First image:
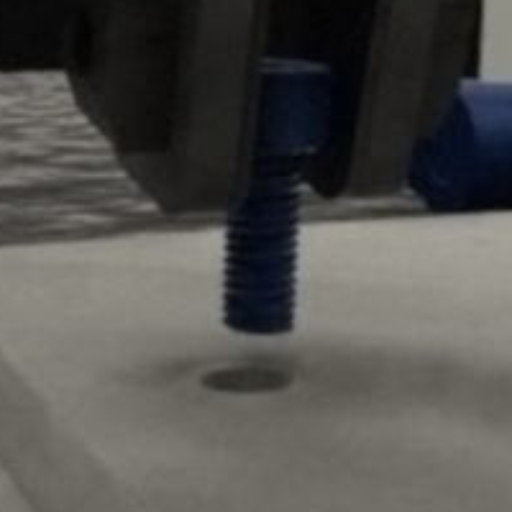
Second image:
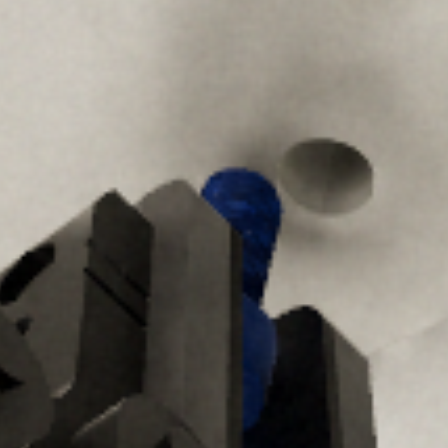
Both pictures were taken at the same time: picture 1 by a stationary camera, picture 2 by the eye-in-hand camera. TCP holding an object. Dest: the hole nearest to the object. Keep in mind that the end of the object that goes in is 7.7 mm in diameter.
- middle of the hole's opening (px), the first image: [245, 378]
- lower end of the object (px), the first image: [258, 326]
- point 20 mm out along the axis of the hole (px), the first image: [247, 174]
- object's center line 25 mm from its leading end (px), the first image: [268, 80]
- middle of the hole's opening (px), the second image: [326, 179]
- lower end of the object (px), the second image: [242, 201]
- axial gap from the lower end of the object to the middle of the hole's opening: 3.4 mm
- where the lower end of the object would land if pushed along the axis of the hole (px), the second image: [248, 177]
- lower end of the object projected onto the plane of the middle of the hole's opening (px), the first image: [258, 358]

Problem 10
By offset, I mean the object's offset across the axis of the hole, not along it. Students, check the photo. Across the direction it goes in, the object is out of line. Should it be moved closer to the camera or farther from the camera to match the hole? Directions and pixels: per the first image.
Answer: Closer

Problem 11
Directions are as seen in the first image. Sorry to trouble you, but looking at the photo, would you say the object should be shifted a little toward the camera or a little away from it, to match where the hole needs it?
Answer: toward

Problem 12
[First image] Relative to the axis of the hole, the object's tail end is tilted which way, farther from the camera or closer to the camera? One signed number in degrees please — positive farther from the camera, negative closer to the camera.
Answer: -1.0

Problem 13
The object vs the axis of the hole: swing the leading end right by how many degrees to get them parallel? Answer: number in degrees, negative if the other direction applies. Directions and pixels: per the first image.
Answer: 1.4
